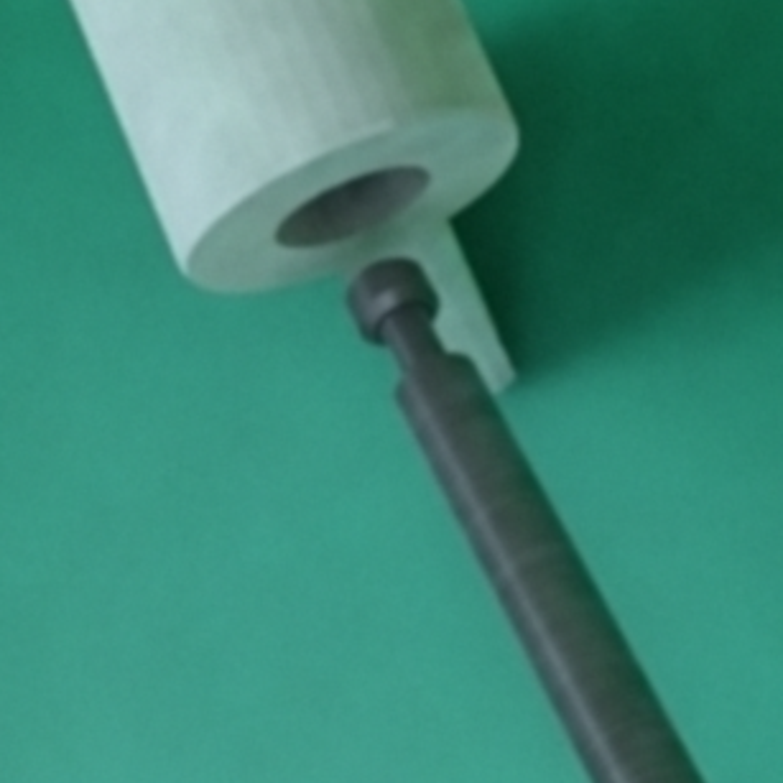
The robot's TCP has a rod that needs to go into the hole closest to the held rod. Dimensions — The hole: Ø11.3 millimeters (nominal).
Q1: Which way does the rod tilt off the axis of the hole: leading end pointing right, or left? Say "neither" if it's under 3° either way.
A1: left
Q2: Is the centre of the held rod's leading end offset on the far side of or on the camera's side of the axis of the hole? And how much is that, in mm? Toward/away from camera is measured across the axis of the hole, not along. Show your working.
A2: Leading end at [381, 281], hole at [352, 207]
Gap along the axis ≈ 3.3 mm
Pushed straight in, it lands at [363, 240]
Its miss has a component of 34.0 px away from the camera
Scale that way ≈ 4.58 px/mm
Offset = 34.0 / 4.58 = 7.4 mm
Answer: far side, 7.4 mm
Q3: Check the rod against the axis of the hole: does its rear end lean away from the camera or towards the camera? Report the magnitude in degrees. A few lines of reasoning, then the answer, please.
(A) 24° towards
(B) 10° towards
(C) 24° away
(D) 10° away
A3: If it were straight, the rod would be seen about 73° from end-on
It's seen about 49° from end-on
Its rear end leans 73 - 49 = 24° towards the camera, so its leading end points away from the camera
Answer: A
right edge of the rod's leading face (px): [420, 262]
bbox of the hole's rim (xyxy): [274, 165, 431, 248]
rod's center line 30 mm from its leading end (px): [553, 606]
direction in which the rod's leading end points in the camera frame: [-0.35, -0.70, 0.63]
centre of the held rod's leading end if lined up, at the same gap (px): [371, 251]
